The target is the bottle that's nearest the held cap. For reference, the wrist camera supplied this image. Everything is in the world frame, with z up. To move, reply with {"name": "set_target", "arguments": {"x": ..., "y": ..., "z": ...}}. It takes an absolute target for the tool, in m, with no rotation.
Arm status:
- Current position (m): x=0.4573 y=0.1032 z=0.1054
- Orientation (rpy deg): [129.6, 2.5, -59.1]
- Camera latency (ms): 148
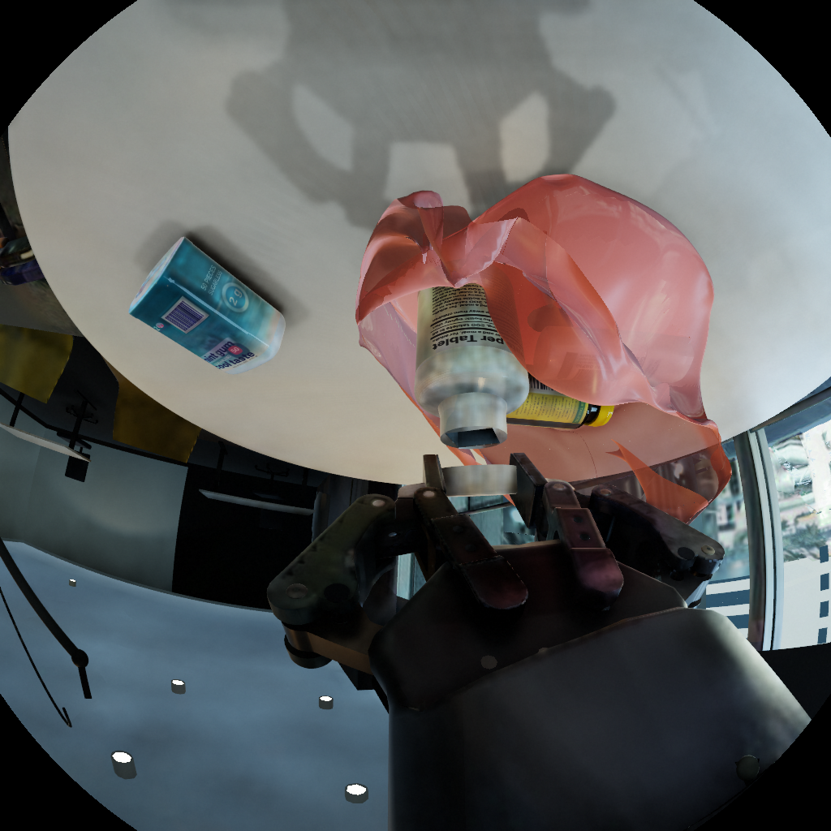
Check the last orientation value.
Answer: [129.6, 2.5, -59.1]
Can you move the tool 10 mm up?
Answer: {"name": "set_target", "arguments": {"x": 0.4573, "y": 0.1032, "z": 0.1154}}
